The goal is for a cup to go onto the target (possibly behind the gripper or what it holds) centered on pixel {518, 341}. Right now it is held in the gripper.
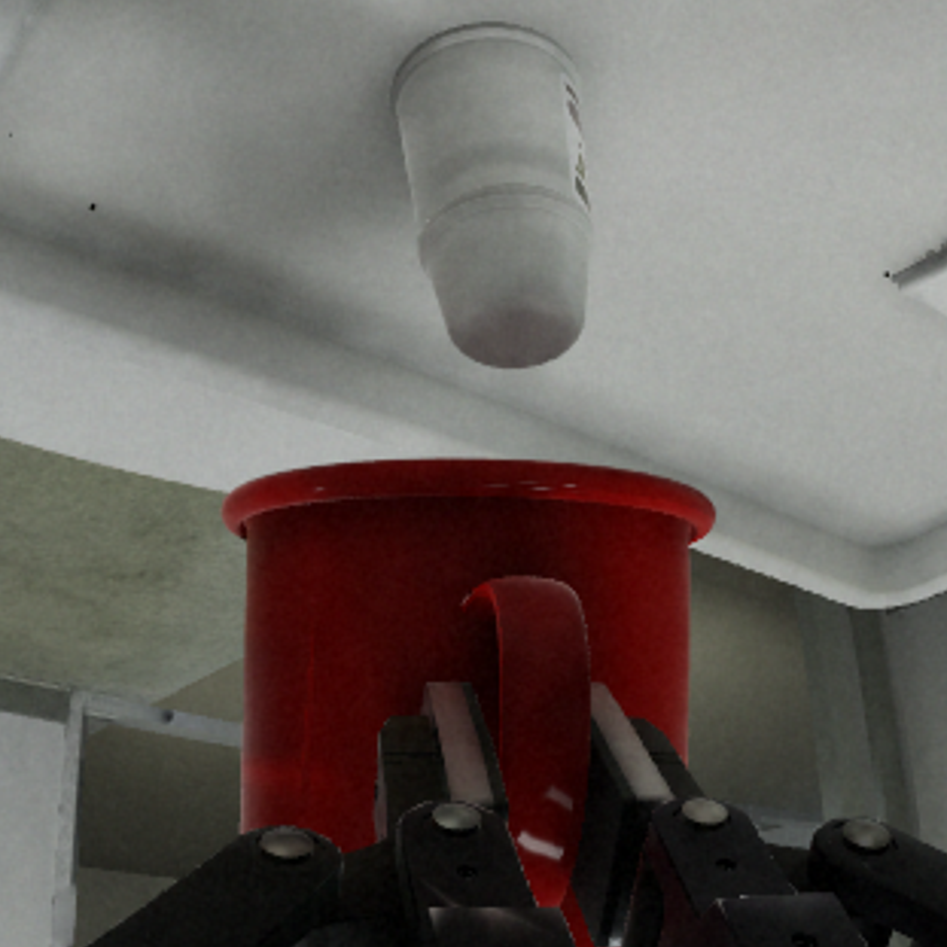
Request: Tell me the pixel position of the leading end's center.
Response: [468, 505]

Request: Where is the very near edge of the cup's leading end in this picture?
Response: [449, 451]

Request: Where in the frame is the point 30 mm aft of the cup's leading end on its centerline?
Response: [466, 666]

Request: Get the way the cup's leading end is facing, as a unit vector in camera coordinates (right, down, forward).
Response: [0.03, -0.98, 0.17]

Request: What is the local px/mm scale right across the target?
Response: 5.0

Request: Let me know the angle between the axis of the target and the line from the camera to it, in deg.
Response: 55.8°

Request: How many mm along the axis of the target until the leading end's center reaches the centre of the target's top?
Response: 35.2 mm

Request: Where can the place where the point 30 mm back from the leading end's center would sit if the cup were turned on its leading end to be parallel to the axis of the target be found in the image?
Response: [475, 657]

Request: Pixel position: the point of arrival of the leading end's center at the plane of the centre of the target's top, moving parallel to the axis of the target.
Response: [457, 349]

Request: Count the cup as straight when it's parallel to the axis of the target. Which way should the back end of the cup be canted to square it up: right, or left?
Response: It should be canted right.

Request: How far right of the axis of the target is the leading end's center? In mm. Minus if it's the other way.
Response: -12.3

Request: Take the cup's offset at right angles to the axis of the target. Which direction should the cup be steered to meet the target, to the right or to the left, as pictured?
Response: It should be steered to the right.

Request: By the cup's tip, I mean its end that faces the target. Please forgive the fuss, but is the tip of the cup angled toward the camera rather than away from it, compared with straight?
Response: Yes

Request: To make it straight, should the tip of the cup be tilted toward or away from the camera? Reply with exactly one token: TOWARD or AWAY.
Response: AWAY
